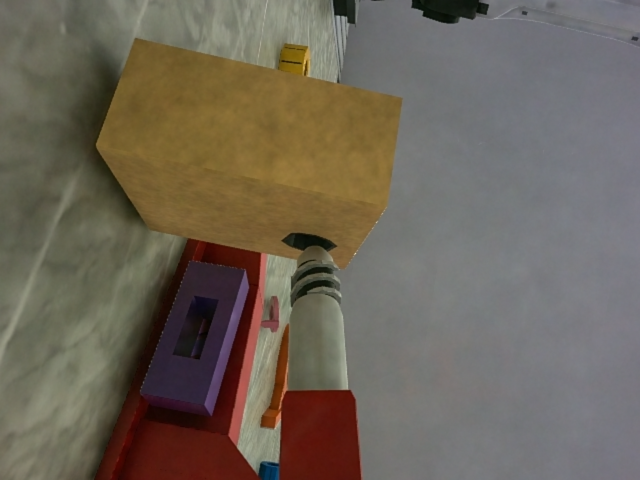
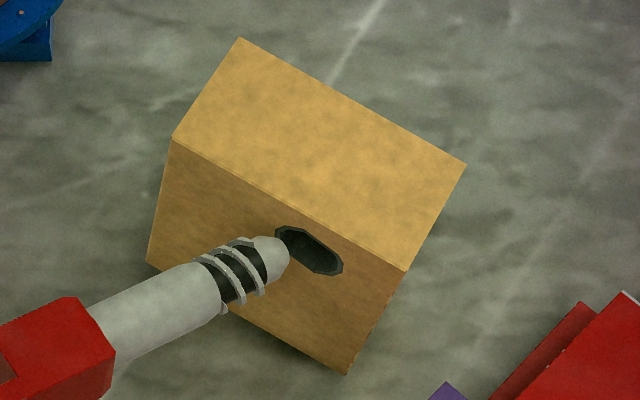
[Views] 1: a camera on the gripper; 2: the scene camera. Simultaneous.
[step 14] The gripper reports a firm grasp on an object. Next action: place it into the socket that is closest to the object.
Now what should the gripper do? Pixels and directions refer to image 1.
Swing the object's rear end 8.2° left and 28.3° farther from the camera, pivoting on its leading end. Move the object 2 mm left and 5 mm farther from the camera. Then slide it straight in.
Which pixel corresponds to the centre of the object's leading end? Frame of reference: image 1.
(314, 252)
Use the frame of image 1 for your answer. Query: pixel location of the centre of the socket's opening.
(308, 243)
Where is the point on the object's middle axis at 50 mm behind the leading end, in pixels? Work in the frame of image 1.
(318, 407)
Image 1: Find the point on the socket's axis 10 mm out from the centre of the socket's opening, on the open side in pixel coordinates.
(303, 273)
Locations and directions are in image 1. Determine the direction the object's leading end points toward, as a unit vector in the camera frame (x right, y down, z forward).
[-0.02, -0.69, 0.72]
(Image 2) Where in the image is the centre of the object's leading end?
(281, 250)
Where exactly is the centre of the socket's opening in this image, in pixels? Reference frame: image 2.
(308, 251)
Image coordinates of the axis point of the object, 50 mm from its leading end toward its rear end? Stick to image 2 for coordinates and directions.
(94, 341)
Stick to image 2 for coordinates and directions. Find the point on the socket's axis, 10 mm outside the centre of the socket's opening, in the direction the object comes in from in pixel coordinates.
(288, 284)
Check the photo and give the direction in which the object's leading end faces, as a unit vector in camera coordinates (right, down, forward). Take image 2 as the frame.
[0.79, -0.38, 0.48]
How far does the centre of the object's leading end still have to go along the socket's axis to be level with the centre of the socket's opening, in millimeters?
4 mm
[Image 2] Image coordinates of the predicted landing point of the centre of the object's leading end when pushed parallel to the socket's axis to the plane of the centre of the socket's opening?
(290, 236)
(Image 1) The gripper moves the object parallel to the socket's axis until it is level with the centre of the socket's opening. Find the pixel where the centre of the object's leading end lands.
(317, 239)
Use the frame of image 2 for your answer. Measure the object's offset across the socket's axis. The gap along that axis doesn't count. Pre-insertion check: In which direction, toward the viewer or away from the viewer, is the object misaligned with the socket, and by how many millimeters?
Toward the viewer, 2 mm
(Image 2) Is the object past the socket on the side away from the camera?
No
